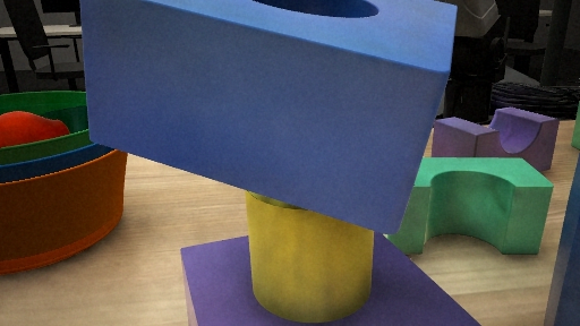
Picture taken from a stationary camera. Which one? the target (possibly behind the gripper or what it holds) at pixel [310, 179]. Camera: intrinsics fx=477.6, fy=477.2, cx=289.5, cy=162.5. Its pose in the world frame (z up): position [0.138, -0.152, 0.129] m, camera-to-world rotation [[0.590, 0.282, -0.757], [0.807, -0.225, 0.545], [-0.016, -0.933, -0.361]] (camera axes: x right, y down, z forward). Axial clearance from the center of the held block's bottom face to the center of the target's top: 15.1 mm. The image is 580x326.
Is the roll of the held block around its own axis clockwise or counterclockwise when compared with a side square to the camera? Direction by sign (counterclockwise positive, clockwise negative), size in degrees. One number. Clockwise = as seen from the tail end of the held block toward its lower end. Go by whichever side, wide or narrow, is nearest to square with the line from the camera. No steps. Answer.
-15.1

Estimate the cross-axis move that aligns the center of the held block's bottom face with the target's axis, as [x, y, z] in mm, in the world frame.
[8.7, 2.2, 0.0]

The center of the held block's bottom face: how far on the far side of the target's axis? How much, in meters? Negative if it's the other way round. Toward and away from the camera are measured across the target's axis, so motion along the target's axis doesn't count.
+0.006

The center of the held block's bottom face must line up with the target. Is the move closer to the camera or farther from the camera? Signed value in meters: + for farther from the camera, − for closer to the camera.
-0.006

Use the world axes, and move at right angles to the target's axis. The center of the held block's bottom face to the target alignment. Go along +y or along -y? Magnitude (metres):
+y, 0.002 m

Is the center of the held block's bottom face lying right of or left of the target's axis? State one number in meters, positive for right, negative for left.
-0.007

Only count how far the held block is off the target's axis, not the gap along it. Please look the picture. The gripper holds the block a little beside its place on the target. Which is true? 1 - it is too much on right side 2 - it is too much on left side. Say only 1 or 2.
2

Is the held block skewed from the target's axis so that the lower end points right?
No

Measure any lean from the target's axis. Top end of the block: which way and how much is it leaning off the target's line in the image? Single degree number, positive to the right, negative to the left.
9.6°

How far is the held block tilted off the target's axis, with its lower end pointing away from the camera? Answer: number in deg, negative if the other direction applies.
+8.6

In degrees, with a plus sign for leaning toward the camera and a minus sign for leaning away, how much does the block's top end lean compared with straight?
+8.6°

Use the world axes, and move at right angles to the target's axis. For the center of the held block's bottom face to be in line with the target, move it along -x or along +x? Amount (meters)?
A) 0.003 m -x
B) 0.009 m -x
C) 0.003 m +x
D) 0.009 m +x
D

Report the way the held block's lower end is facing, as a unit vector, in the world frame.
[-0.22, -0.05, -0.97]

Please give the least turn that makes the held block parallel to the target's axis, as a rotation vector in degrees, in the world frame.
[3, -13, 0]
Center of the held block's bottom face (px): (285, 124)
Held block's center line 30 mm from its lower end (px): (302, 21)
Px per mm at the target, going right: 3.4
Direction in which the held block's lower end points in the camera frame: [-0.15, 0.86, 0.49]
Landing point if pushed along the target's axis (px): (286, 172)
